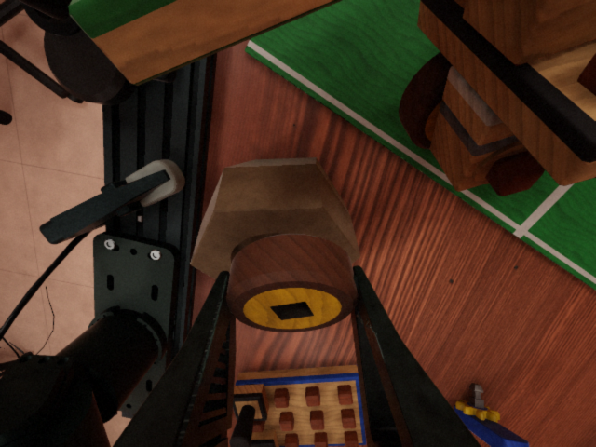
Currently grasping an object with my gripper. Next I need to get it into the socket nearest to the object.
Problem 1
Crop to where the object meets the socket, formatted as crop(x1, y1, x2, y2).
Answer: crop(160, 120, 470, 430)
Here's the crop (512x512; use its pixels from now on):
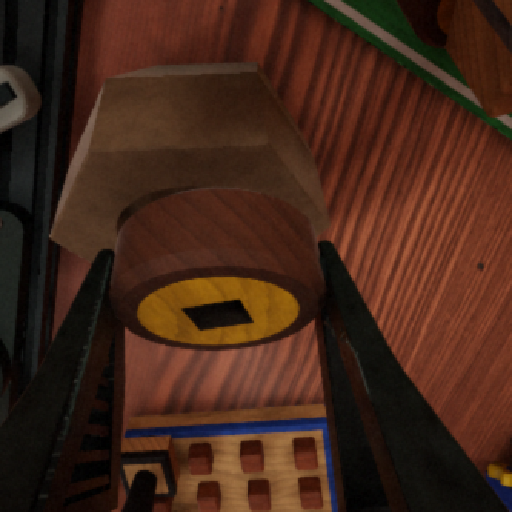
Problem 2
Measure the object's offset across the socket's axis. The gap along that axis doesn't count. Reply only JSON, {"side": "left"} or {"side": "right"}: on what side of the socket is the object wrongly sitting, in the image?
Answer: {"side": "right"}
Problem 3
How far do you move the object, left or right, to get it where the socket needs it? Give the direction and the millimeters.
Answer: 8.0 mm left
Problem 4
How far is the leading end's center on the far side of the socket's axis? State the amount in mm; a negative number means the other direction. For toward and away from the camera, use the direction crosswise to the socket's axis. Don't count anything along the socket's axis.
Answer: -32.0
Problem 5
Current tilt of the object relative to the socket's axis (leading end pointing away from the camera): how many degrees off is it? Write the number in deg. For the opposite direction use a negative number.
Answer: 0
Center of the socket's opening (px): (190, 233)
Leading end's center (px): (217, 242)
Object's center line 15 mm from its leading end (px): (218, 295)
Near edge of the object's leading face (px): (219, 182)
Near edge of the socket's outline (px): (189, 186)
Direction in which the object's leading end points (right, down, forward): [-0.03, -0.75, 0.66]
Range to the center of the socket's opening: 15.6 cm
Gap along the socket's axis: 24.4 mm
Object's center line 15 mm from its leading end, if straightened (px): (219, 295)
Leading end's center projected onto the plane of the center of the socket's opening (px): (214, 174)
